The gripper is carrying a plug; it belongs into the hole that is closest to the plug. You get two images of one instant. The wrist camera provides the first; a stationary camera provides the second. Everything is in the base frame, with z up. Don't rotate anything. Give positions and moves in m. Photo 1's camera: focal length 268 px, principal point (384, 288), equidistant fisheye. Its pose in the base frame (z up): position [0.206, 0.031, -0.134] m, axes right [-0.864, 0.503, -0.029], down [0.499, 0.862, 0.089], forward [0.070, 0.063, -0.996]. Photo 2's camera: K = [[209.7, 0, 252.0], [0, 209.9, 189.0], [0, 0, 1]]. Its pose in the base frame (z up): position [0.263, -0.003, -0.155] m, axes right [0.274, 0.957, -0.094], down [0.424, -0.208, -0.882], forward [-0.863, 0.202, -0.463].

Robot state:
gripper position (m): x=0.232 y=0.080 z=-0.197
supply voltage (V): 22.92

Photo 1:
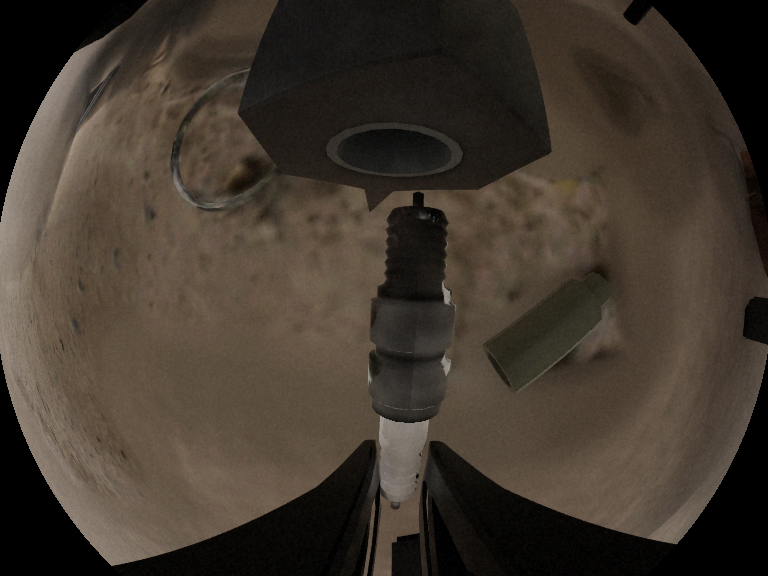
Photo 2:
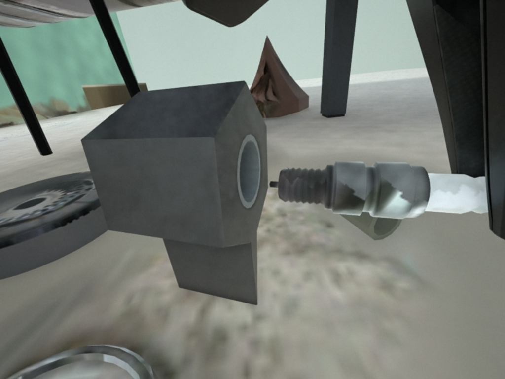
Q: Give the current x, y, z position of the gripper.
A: x=0.232 y=0.080 z=-0.197

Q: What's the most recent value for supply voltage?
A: 22.92 V

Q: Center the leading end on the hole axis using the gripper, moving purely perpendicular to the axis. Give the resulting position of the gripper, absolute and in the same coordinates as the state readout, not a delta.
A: x=0.237 y=0.077 z=-0.190
